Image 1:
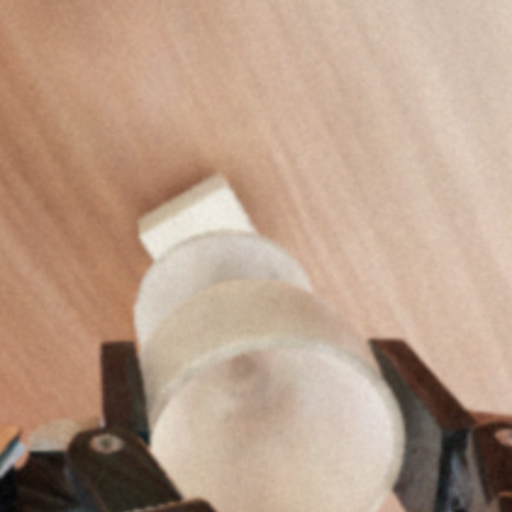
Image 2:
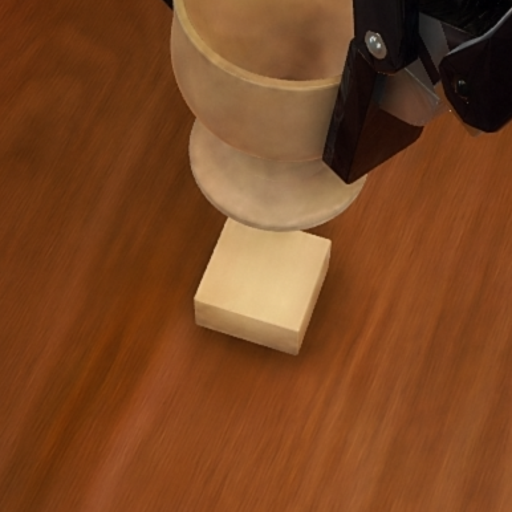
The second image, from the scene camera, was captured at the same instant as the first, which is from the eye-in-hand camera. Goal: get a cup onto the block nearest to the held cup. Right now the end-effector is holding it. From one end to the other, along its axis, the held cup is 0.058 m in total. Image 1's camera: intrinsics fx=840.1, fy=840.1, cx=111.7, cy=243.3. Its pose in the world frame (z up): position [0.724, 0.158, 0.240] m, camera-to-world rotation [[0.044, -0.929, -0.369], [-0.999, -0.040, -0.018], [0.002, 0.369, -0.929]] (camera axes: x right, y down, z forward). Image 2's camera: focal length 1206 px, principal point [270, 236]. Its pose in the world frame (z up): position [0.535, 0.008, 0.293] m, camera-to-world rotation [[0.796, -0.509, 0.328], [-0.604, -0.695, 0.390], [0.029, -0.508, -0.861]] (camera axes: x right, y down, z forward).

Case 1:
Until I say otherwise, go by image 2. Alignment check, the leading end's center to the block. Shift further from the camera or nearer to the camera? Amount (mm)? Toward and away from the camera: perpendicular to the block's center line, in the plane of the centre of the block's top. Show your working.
Image 2: leading end at [279, 156], block at [263, 268]
Image 1: leading end at [222, 309], block at [206, 252]
Let g be the gap along the axis, d the offset away from image 2's camera, and s the offset to the right in image 2
s ≈ 2.2 mm
In image 2 it looks 26.1 mm out along the axis: 0.49 g + 0.87 d - 0.01 s = 26.1
In image 1 it looks 14.0 mm out along the axis: 0.39 g - 0.79 d - 0.47 s = 14.0
Solving: g = 46.4 mm, d = 3.9 mm
Final answer: 3.9 mm nearer
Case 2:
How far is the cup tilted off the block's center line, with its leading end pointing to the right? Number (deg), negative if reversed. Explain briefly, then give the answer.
Leading end at [279, 156]
50 mm back along its center line: [292, 16]
If it were straight, that would be at [288, 12]
The difference has a component of 4.5 px to the right
At about 5.12 px/mm, that's 4.5 / 5.12 = 0.9 mm
Its tail end leans asin(0.9 / 50) = 1° that way, so its leading end points to the left
Final answer: -1
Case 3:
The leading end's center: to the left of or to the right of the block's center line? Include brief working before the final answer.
Leading end at [279, 156], block at [263, 268]
Gap along the axis ≈ 46.5 mm
Pushed straight on, it lands at [273, 255]
Its miss has a component of 8.5 px to the right
Scale that way ≈ 3.79 px/mm
Offset = 8.5 / 3.79 = 2.2 mm
Final answer: right
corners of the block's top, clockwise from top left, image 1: [137, 237], [226, 185], [275, 267], [188, 314]
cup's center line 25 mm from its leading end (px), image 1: [240, 362]
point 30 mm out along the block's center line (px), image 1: [219, 296]
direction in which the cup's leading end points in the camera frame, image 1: [-0.03, -0.37, 0.93]
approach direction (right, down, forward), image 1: [0.00, -0.37, 0.93]
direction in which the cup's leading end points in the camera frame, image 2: [-0.05, 0.49, 0.87]
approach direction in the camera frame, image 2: [-0.03, 0.51, 0.86]
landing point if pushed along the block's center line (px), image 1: [202, 238]
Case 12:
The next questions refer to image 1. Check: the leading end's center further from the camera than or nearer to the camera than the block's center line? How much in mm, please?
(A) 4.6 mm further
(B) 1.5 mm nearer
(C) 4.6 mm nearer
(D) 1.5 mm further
C
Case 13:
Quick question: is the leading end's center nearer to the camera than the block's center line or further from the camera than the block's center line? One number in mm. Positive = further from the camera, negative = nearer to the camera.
-4.6
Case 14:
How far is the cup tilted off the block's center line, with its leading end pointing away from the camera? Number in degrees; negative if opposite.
0
